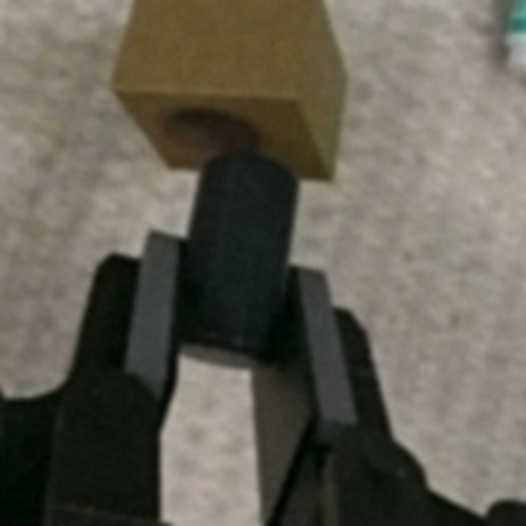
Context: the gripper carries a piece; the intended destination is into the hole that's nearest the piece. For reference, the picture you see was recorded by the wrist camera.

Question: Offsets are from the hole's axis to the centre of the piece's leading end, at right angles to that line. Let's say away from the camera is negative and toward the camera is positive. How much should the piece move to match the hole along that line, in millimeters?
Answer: -5.3 mm

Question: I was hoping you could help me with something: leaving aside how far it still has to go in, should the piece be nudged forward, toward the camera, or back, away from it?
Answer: back

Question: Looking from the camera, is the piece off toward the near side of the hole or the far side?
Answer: Near side

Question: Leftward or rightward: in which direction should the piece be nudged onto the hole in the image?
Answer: Leftward

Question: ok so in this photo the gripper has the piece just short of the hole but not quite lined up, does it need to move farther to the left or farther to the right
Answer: farther to the left
